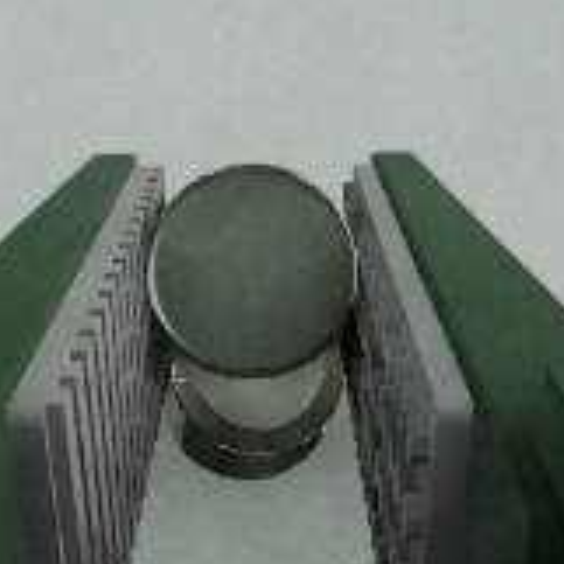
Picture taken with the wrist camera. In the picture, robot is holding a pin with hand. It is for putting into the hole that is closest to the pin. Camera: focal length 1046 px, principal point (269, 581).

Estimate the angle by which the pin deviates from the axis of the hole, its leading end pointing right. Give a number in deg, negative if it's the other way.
0
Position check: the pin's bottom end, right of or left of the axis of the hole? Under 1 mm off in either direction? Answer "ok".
right
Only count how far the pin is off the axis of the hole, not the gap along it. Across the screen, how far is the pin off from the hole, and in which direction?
2 mm to the right
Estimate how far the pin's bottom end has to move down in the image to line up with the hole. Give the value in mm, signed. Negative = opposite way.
0
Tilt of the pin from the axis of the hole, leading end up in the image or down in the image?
up
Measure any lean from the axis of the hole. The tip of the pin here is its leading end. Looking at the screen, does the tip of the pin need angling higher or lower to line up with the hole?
Lower
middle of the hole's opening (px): (247, 395)
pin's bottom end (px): (258, 366)
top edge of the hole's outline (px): (247, 311)
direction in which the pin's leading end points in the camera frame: [0.00, -0.07, 1.00]
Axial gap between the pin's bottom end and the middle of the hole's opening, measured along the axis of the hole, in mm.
Can't tell exactly from nearly end-on: roughly 6 to 26 mm. A side view would help.
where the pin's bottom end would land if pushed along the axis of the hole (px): (260, 395)
